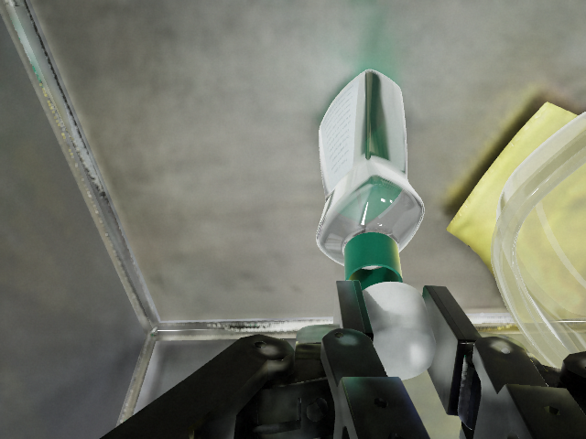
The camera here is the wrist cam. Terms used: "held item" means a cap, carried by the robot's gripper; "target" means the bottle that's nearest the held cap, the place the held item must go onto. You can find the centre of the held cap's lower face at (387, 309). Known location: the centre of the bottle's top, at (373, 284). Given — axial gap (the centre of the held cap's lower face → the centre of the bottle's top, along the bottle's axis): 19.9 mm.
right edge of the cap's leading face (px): (424, 304)
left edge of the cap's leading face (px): (350, 313)
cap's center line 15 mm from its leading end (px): (395, 346)
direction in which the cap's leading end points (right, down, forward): [0.00, -0.57, 0.82]
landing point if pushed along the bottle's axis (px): (382, 263)
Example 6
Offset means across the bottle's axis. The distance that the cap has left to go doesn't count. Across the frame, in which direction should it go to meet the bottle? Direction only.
left
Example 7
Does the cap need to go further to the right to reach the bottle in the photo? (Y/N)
N
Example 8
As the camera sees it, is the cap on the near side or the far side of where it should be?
the near side
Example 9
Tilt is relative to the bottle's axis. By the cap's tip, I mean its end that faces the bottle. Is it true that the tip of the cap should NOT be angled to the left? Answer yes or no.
yes
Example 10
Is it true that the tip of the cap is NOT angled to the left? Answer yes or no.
no
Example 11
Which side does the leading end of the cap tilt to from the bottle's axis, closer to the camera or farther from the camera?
farther
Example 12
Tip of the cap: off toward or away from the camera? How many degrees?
Away, 5°
